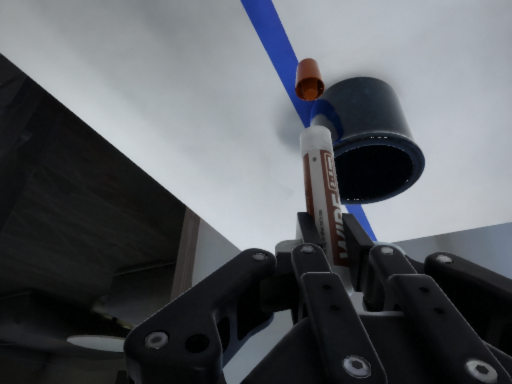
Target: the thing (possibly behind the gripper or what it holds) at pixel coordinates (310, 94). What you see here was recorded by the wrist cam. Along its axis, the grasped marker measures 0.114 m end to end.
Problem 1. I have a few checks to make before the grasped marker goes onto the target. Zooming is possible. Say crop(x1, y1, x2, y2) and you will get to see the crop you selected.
crop(250, 50, 390, 190)
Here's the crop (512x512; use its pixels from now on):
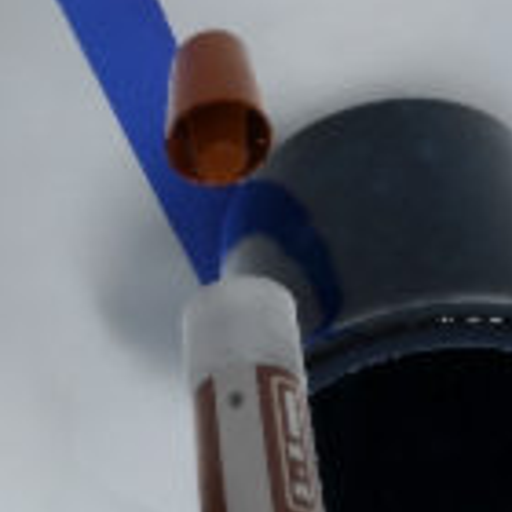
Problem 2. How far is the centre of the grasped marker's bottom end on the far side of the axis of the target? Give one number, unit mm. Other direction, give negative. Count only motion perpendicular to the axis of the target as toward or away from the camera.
4.8
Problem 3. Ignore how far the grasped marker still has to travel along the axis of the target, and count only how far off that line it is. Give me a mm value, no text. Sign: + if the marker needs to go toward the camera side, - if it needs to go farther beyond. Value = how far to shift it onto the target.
4.8
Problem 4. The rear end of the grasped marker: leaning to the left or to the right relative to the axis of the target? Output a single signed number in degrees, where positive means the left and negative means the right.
-1
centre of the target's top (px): (220, 164)
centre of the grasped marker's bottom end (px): (237, 313)
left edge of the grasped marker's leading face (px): (181, 320)
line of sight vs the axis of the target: 39°
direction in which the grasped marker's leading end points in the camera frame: [0.00, -0.86, 0.51]
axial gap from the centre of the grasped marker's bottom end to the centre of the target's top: 31.0 mm
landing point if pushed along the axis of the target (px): (224, 186)
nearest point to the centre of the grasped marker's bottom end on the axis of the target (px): (233, 291)
